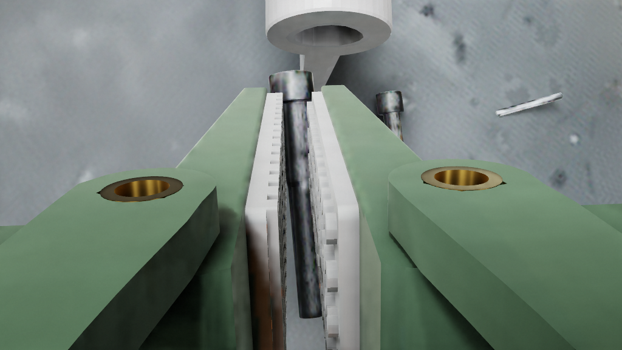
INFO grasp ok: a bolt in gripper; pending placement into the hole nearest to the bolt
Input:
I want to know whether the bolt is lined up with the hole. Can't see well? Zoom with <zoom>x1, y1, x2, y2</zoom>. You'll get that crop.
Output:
<zoom>160, 0, 430, 270</zoom>
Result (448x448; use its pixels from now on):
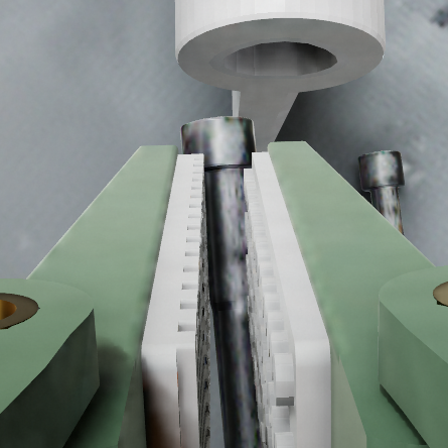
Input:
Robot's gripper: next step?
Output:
Swing the bolt's back end 4° left and 5° toward the camera, pivoting on its leading end. Shift the bolt 8.1 mm right. Then slide it straight in.
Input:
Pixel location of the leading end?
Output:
[216, 121]
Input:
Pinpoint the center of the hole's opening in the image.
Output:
[280, 59]
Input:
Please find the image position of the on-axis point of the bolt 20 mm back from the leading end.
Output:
[231, 280]
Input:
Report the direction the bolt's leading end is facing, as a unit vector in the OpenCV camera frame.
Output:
[-0.10, -0.99, 0.06]
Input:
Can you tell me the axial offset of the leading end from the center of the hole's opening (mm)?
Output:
7.9
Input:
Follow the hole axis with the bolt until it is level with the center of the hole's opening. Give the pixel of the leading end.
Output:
[215, 60]
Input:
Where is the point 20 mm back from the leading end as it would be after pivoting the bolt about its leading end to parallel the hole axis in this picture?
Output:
[218, 279]
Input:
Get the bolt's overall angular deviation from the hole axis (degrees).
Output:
6
